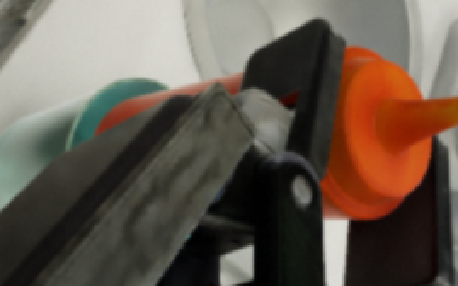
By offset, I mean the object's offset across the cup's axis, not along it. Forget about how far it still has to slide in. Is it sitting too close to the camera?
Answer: Yes
